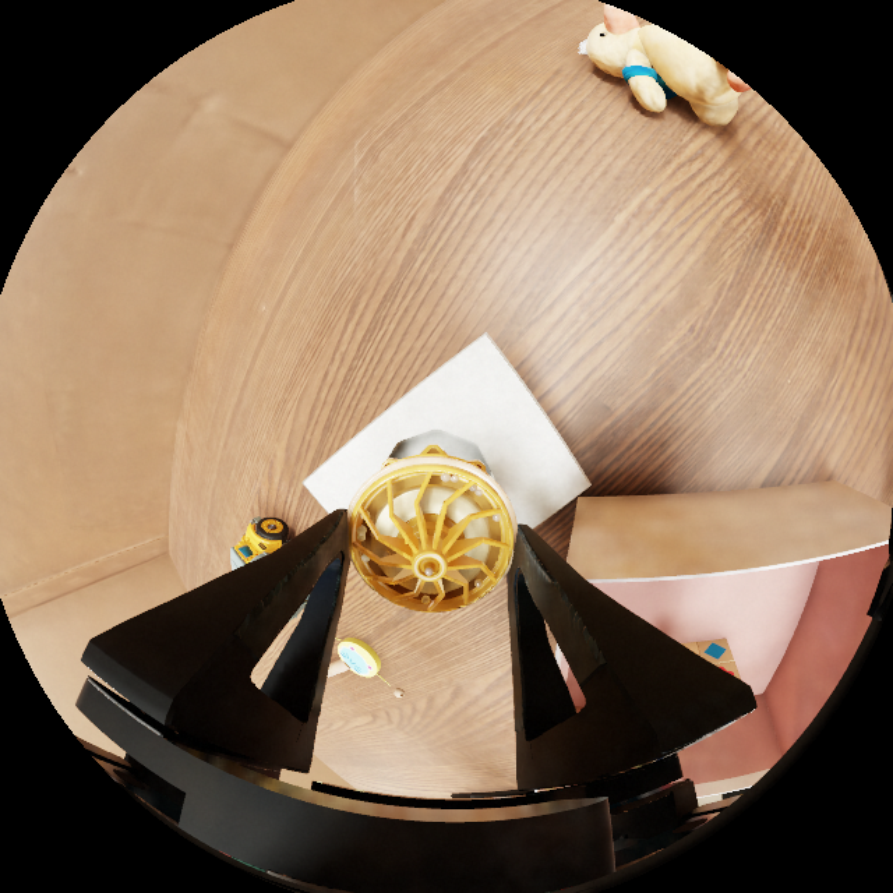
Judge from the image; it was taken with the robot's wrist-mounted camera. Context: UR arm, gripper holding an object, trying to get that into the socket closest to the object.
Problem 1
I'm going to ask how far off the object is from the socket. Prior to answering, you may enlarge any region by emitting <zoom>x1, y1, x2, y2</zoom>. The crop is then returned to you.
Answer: <zoom>320, 390, 570, 640</zoom>
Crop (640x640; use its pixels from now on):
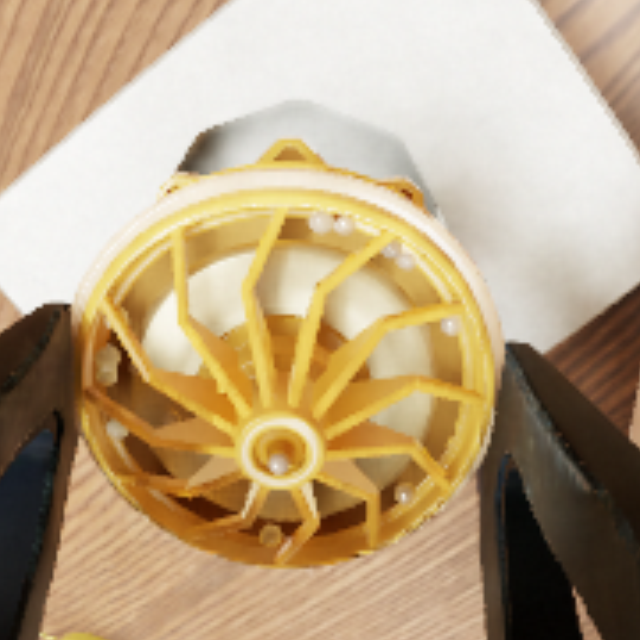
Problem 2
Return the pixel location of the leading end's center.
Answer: [288, 318]
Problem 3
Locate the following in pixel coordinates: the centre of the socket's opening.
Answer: [296, 248]
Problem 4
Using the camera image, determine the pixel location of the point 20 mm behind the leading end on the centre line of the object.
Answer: [281, 381]
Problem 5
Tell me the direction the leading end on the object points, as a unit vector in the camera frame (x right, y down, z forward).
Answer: [0.00, -0.17, 0.99]
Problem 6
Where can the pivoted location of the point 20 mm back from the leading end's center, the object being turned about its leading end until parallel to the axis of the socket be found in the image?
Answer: [282, 388]
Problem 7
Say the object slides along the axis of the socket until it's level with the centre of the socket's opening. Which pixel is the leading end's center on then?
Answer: [293, 249]
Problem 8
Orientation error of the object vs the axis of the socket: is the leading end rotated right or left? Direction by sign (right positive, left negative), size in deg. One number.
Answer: 0
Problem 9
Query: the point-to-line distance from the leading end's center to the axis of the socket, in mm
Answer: 0 mm
